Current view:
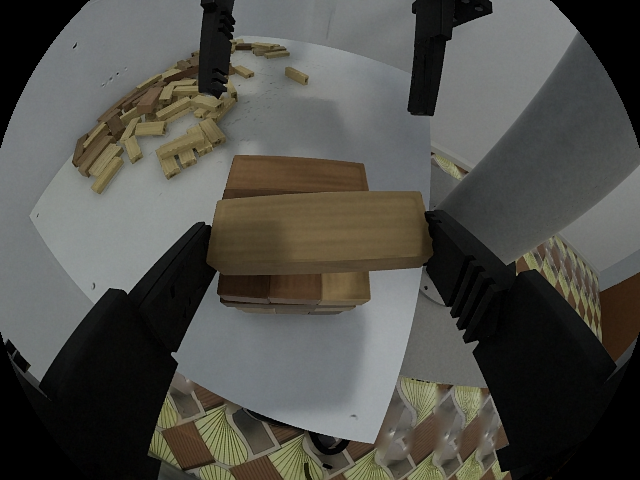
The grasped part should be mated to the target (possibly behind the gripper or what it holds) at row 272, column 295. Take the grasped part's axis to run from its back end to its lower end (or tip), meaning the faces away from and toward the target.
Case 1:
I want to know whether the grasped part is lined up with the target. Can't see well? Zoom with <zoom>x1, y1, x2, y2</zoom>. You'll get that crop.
<zoom>110, 100, 440, 430</zoom>
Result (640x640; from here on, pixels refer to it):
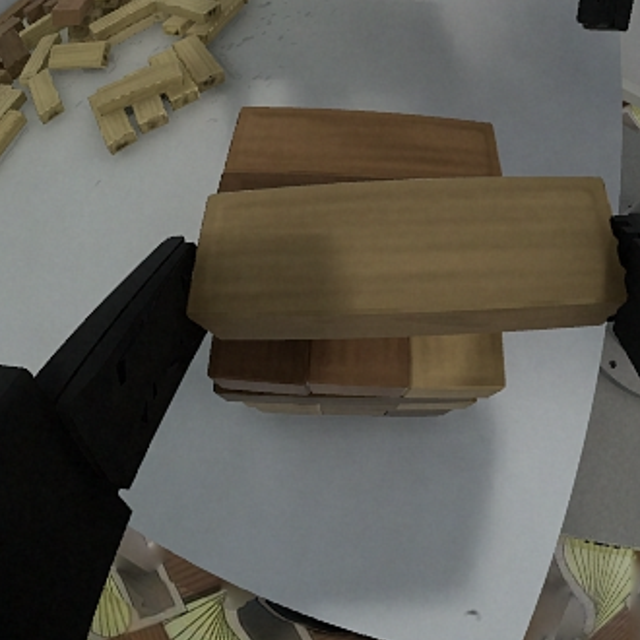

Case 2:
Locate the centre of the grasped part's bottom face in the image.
(408, 275)

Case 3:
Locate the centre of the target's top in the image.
(360, 334)

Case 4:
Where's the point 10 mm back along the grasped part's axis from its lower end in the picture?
(405, 248)

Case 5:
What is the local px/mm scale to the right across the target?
4.6

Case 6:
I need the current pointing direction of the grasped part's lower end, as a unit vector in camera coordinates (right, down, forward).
[0.04, 0.41, 0.91]

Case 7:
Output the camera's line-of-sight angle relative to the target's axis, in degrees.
18

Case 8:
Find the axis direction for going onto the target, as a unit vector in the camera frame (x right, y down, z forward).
[-0.14, 0.43, 0.89]

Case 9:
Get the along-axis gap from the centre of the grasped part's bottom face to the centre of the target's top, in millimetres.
24.8

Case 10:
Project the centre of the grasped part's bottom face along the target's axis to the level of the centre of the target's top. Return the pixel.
(391, 323)

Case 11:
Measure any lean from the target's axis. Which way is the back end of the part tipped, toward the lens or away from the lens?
Toward the lens

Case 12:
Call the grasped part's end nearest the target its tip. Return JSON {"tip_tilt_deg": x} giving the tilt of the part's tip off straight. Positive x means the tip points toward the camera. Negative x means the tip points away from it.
{"tip_tilt_deg": -4}

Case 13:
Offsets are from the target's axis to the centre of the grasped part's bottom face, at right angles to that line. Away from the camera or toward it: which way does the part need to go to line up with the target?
toward

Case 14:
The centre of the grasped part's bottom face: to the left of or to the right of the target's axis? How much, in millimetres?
6.1 mm right

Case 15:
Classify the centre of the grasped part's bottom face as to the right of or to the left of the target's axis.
right

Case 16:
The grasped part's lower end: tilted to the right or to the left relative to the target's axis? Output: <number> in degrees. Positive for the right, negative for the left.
10

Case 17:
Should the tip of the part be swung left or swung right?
It should be swung left.
